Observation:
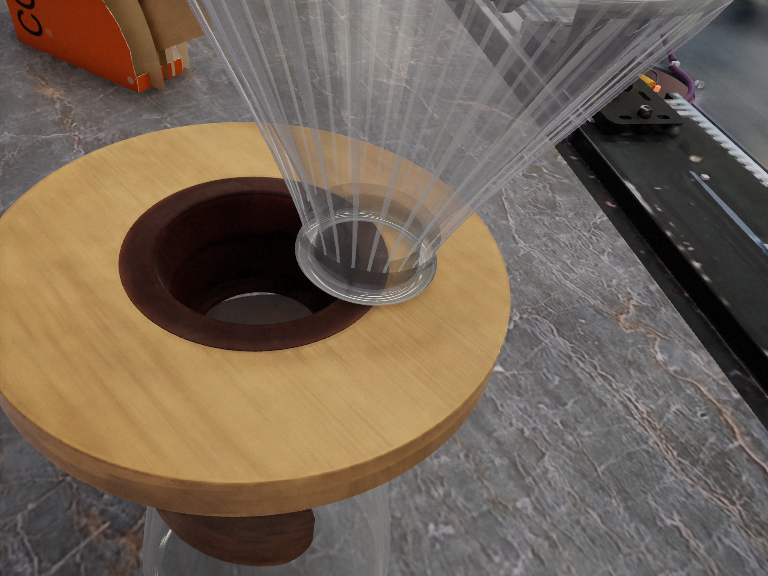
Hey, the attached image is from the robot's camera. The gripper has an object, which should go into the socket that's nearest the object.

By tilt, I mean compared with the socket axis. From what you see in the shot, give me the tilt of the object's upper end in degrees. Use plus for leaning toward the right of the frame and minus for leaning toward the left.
2.2°
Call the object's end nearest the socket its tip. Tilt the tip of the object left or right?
Right
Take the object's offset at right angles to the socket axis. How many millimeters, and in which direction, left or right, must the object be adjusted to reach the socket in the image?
25.2 mm, left
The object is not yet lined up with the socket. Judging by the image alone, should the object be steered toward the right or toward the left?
Toward the left
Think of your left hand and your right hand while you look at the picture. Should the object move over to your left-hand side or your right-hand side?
It should move over to the left-hand side.
